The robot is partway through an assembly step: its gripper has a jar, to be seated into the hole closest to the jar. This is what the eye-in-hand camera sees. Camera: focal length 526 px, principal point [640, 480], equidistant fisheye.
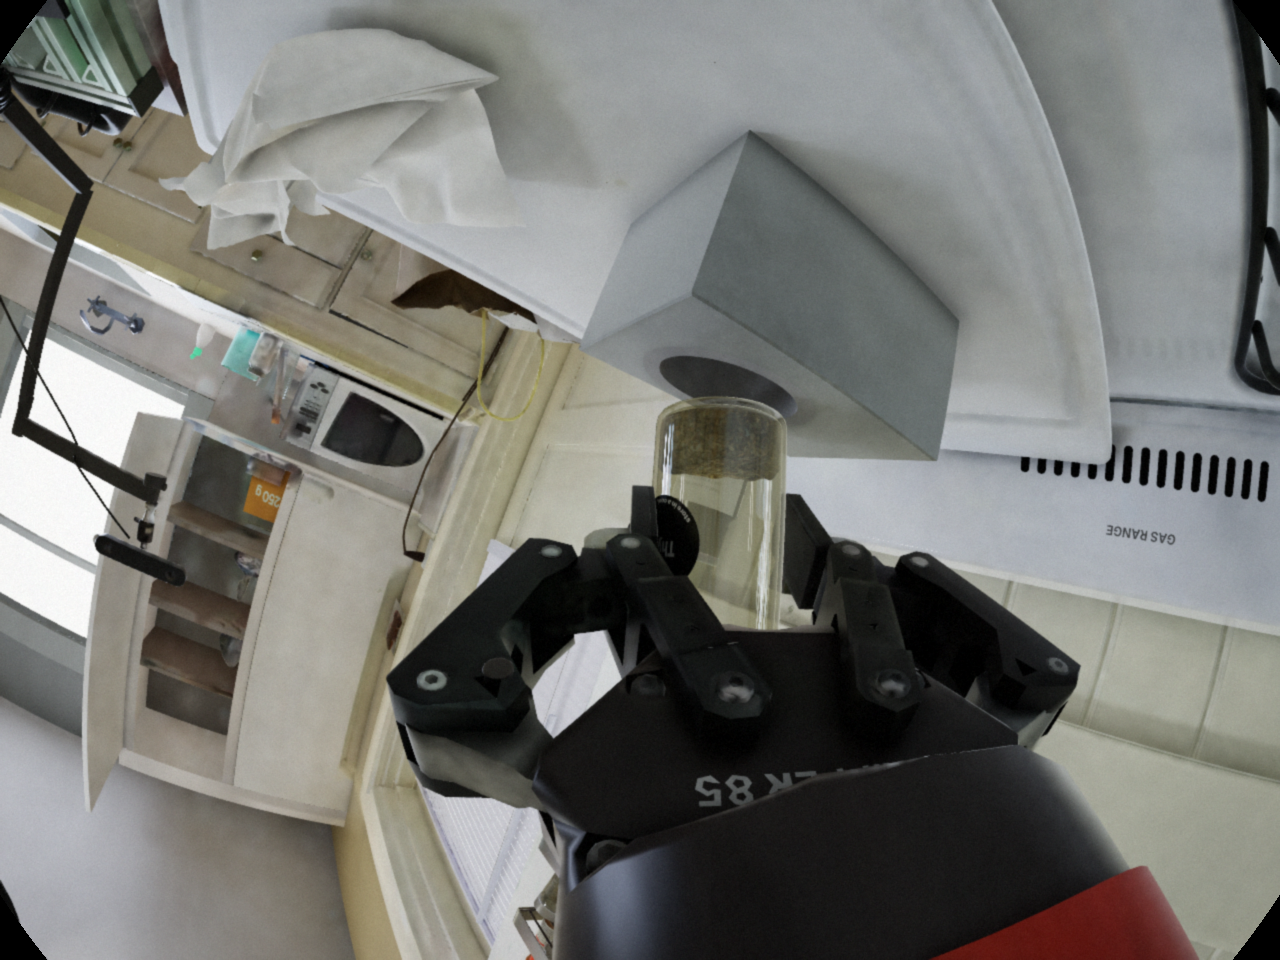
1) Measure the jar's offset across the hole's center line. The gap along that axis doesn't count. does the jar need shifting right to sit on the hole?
no

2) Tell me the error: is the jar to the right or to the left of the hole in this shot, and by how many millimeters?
To the right, 0.7 millimeters

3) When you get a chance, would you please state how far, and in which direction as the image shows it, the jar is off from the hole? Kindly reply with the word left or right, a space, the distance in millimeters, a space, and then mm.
right 0.7 mm

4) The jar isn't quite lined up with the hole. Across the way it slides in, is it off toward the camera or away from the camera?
away

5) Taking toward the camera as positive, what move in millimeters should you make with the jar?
5.8 mm

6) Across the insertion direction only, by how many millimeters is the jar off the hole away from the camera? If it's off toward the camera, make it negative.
+5.8 mm

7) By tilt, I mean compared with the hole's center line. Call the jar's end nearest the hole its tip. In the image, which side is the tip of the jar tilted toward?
Left

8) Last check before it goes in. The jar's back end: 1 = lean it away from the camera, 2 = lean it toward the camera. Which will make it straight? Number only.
1
